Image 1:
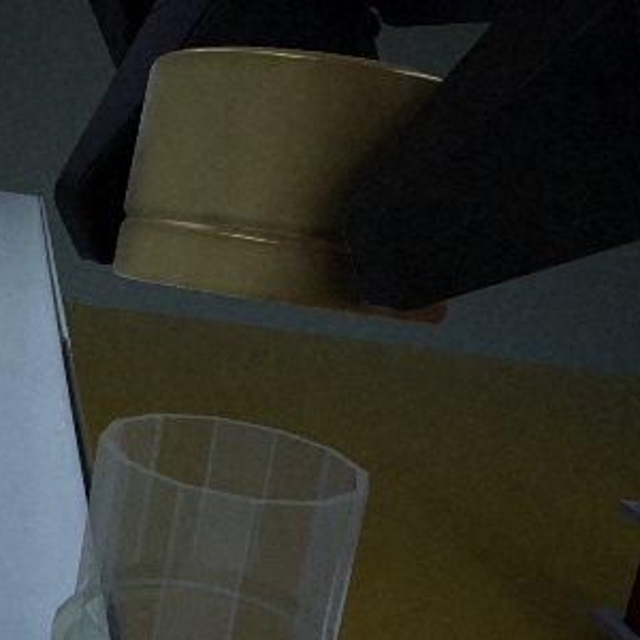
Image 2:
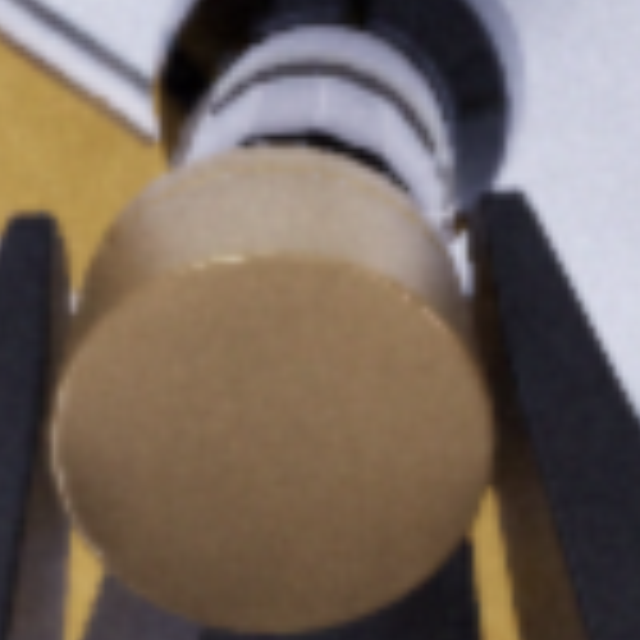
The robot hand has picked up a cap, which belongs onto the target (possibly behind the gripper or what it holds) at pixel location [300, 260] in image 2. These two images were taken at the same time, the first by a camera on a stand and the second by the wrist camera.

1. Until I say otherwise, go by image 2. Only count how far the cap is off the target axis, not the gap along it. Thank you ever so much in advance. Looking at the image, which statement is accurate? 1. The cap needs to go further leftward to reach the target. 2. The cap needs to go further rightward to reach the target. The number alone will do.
2

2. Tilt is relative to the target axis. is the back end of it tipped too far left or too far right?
right

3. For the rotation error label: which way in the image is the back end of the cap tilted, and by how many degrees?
Right, 6°

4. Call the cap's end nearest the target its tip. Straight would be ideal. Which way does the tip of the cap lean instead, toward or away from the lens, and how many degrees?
Toward the lens, 4°

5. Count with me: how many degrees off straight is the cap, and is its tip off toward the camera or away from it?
4 degrees, toward the camera.

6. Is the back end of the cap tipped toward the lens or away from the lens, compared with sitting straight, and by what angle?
Away from the lens, 4°
